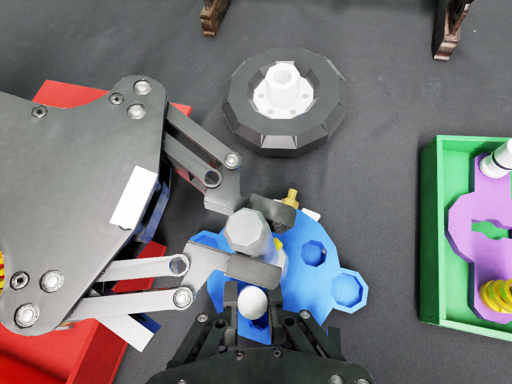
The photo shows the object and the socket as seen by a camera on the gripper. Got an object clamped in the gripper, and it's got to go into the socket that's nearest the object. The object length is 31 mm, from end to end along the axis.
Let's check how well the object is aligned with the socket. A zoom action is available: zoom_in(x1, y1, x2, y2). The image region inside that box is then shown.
zoom_in(210, 250, 310, 350)
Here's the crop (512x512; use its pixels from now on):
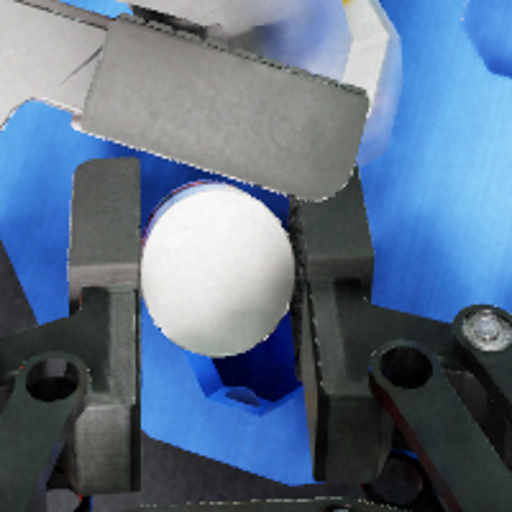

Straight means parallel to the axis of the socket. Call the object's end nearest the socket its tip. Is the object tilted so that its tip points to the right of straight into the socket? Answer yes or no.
no

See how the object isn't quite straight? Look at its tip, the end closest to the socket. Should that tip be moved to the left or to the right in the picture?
Right

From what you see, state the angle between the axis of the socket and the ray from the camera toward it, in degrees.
6.8

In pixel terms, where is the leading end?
(206, 249)

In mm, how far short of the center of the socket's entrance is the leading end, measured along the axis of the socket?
Unclear when looking along the axis: roughly 0 to 21 mm. A side view would help.

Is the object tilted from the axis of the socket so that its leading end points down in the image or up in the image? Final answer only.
up

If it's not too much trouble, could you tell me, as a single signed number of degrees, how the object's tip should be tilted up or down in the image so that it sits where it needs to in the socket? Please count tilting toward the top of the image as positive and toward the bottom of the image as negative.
-4.2°

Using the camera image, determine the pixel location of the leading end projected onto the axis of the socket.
(248, 337)

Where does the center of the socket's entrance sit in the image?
(252, 334)

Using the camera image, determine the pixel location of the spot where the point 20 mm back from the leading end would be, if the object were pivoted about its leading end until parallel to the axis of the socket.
(184, 250)

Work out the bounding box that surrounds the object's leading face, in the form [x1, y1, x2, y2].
[140, 180, 272, 321]

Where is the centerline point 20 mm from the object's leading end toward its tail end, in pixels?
(213, 263)

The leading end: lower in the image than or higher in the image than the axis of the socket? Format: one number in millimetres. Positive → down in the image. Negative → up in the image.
-10.8

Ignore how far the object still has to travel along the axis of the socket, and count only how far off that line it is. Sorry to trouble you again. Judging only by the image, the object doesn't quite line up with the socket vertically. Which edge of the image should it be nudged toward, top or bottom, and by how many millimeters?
Bottom, 10.8 mm

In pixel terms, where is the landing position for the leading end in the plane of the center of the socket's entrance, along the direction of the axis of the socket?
(212, 249)
